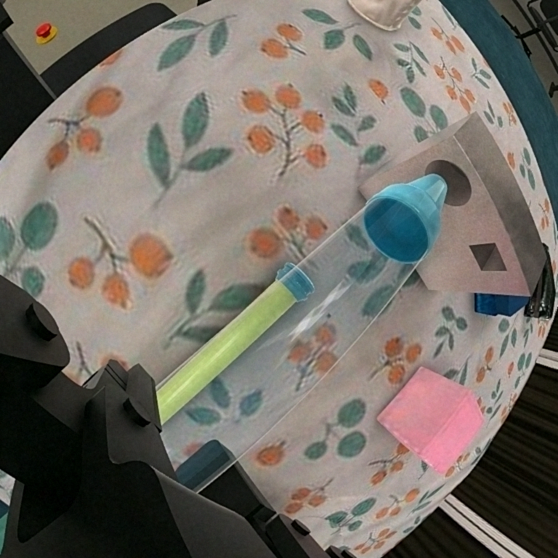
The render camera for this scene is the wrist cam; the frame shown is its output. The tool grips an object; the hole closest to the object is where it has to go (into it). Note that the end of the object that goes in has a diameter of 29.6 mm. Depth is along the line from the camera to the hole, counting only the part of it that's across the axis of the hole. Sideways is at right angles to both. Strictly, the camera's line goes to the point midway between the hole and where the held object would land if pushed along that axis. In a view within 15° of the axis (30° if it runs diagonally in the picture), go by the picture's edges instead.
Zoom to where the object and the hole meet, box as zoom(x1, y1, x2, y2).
zoom(230, 30, 550, 350)
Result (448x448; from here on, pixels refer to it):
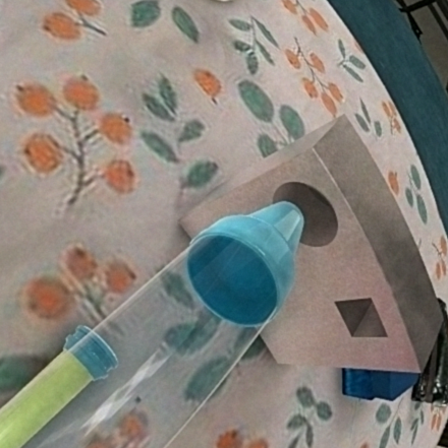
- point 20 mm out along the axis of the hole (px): (282,241)
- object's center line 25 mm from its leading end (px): (260,248)
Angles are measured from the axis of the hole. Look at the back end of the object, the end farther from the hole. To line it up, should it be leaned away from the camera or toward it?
Away
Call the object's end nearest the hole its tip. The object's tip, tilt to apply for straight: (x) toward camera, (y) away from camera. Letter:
x
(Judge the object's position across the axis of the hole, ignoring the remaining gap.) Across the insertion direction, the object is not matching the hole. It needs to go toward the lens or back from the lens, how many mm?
Back from the lens, 15.1 mm.
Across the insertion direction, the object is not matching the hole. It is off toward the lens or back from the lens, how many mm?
Toward the lens, 15.1 mm.
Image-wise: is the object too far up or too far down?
Too far up
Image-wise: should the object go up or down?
Down
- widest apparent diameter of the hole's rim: 76 px
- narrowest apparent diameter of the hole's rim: 52 px
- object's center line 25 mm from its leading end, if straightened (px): (253,256)
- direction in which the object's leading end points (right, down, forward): [0.71, -0.61, 0.36]
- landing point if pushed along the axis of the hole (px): (313,187)
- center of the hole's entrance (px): (304,215)
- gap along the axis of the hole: 22.9 mm
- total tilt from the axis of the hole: 11.8 degrees
